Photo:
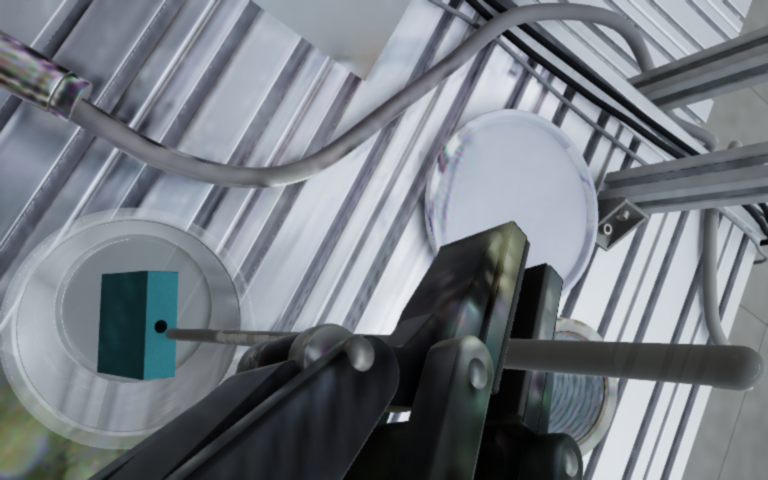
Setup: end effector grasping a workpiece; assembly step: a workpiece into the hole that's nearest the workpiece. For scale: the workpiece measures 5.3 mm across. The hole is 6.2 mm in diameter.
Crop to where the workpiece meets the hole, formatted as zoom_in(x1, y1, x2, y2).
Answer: zoom_in(120, 300, 220, 400)
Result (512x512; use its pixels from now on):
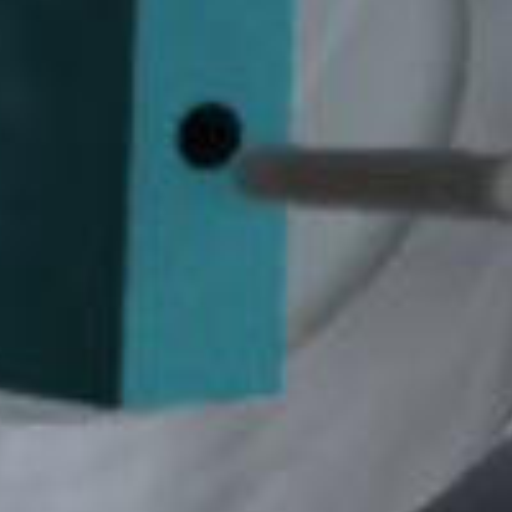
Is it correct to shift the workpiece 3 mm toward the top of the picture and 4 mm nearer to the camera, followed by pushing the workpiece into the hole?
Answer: Not yet. Tilt the workpiece's tail end 13° further from the camera, pivoting on its leading end. Then make that move, and push it straight in.
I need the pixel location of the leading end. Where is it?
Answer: (257, 173)
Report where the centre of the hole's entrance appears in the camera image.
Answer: (209, 136)
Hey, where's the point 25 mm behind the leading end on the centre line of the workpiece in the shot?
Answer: (343, 178)
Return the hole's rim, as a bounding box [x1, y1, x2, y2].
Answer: [176, 102, 240, 170]
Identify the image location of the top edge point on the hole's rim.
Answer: (213, 101)
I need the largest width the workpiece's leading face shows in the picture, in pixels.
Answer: 55
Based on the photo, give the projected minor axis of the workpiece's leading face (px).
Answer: 51
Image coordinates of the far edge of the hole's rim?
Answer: (241, 138)
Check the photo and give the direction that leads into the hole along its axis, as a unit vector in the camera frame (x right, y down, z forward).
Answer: [-0.75, 0.08, 0.65]
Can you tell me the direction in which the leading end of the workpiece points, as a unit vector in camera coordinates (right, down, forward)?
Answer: [-0.59, 0.11, 0.80]
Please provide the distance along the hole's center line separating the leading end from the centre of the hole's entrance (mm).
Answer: 1
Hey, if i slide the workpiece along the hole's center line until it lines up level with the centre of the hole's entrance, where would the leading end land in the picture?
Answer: (250, 173)
